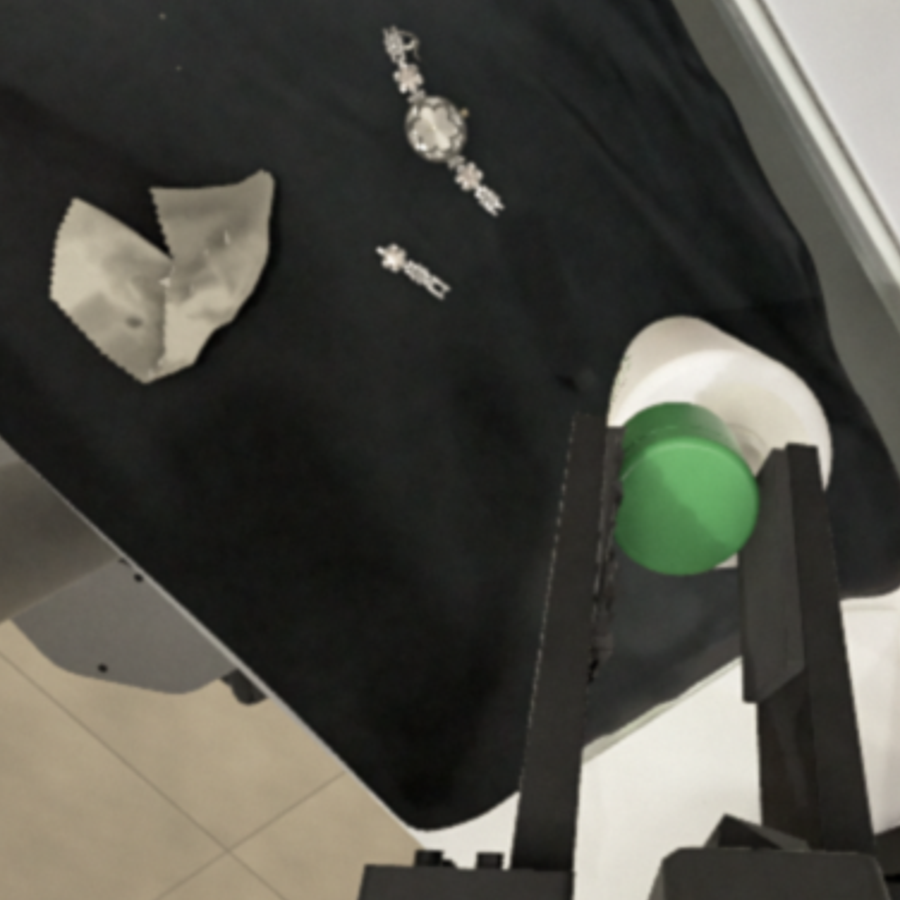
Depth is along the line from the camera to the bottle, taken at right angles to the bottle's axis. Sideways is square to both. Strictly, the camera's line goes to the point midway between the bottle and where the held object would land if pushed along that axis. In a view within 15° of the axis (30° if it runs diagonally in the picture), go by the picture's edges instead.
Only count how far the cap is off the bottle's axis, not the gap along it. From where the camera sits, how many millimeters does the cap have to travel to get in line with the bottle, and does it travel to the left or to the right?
11 mm, to the right
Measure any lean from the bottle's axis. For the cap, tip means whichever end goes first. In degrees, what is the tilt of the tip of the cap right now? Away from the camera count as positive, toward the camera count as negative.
-8°
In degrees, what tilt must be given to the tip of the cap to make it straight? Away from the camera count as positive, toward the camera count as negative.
+8°
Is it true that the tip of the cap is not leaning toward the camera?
No
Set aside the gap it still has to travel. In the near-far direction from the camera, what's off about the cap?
It's too near the camera.
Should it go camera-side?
No.
